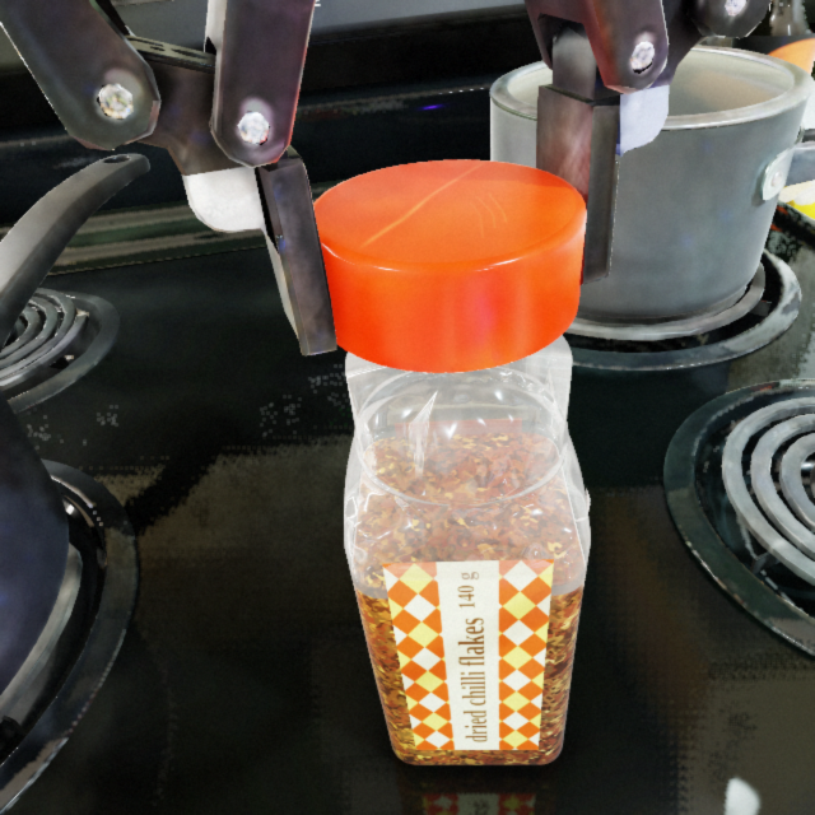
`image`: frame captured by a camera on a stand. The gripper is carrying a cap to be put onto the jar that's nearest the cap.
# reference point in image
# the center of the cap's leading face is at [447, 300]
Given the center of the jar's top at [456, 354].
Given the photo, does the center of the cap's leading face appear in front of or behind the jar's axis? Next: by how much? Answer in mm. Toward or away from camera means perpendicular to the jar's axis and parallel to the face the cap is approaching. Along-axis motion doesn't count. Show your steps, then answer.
Leading end at [447, 300], jar at [456, 354]
Gap along the axis ≈ 11.1 mm
Pushed straight on, it lands at [449, 343]
Its miss has a component of 11.8 px away from the viewer
Scale that way ≈ 2.44 px/mm
Offset = 11.8 / 2.44 = 4.8 mm
=> behind, 4.8 mm
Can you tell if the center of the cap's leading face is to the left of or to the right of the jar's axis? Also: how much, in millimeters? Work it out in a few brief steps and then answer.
Leading end at [447, 300], jar at [456, 354]
Gap along the axis ≈ 11.1 mm
Pushed straight on, it lands at [449, 343]
Its miss has a component of 7.4 px to the left
Scale that way ≈ 4.44 px/mm
Offset = 7.4 / 4.44 = 1.7 mm
=> left, 1.7 mm
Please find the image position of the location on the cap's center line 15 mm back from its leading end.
[444, 235]
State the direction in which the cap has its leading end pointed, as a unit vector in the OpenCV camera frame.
[0.07, 0.78, 0.63]
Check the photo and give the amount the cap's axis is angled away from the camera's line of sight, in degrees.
60°
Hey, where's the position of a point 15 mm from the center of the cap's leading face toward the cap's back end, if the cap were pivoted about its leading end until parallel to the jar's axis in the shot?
[444, 235]
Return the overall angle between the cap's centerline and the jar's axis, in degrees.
1°
